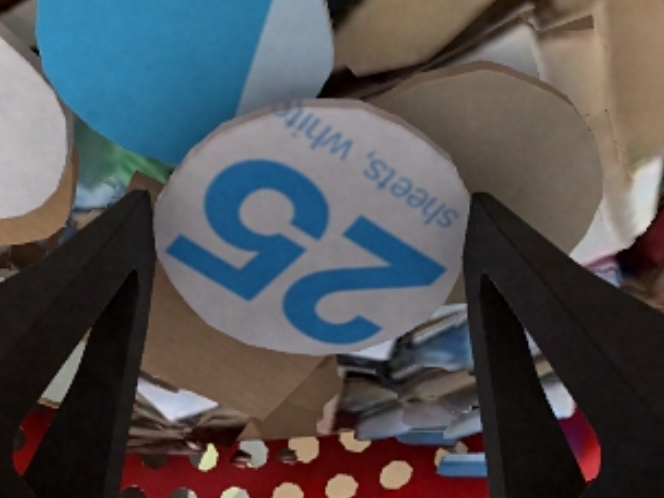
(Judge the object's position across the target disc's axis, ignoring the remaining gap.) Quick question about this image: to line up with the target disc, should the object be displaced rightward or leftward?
It should be displaced rightward.
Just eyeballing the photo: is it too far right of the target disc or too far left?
It's too far left.
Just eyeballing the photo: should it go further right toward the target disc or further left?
It should go further right.
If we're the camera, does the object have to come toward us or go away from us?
toward us
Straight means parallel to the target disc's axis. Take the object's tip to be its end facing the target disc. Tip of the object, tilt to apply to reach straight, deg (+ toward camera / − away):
5°
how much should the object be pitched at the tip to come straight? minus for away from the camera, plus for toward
+5°
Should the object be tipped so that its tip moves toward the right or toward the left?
Its tip should move toward the right.
